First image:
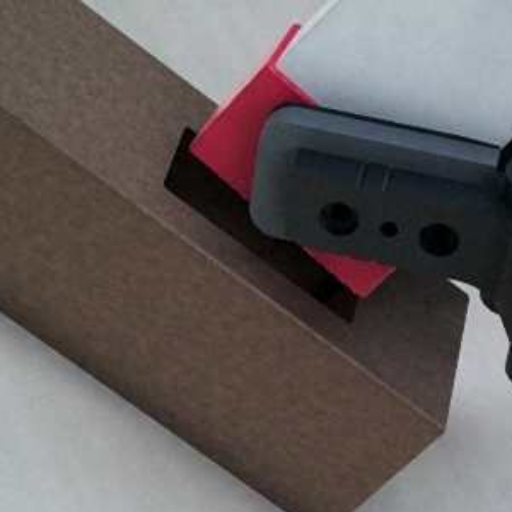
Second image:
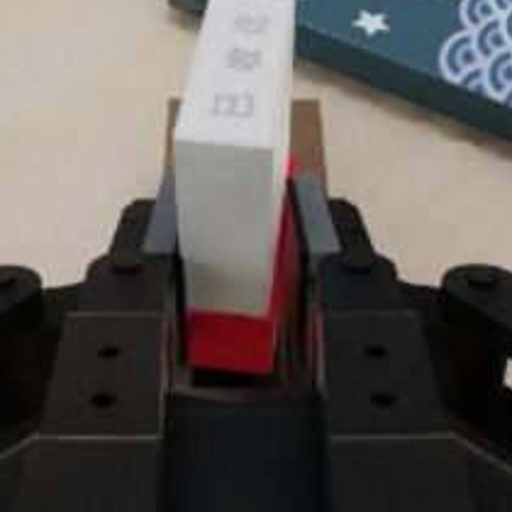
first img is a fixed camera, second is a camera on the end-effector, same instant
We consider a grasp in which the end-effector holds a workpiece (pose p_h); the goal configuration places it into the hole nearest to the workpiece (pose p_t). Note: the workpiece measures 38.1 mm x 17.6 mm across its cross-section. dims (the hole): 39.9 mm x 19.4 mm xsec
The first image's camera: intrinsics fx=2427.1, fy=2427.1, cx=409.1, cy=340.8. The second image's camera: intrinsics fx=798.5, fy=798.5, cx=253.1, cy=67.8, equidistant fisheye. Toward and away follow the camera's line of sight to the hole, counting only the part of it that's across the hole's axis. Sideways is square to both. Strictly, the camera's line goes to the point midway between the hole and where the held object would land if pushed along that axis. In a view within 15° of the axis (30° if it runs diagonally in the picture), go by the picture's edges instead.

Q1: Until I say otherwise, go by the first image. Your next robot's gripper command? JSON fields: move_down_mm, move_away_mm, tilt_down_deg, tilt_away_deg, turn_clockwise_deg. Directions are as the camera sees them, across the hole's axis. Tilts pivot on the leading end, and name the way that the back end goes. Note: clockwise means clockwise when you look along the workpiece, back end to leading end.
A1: {"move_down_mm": 0.2, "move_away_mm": -0.2, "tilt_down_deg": 1, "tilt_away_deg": 0, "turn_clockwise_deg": -8}

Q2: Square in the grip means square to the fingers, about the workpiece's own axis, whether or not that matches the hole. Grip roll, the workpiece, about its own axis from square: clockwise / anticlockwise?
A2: Clockwise

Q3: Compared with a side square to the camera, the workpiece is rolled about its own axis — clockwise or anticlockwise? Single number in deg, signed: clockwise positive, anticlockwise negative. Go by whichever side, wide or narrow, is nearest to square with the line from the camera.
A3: -7.0
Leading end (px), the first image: [290, 201]
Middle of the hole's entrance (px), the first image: [268, 224]
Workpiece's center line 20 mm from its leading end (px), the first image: [363, 126]
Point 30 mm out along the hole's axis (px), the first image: [379, 113]
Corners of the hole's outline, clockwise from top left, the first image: [185, 124], [367, 261], [351, 326], [162, 186]
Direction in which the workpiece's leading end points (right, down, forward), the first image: [-0.62, 0.58, 0.53]
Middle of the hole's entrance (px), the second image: [237, 302]
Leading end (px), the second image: [238, 287]
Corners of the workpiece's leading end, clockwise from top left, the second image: [211, 209], [290, 218], [270, 375], [180, 363]
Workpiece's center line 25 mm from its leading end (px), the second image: [239, 218]
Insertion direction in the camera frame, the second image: [-0.02, 0.71, 0.70]
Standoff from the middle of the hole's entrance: 6.3 mm
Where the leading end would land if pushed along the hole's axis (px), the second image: [238, 301]
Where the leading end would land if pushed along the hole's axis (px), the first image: [267, 223]

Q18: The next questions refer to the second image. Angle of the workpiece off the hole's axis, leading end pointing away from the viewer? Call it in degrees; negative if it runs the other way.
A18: -0.6
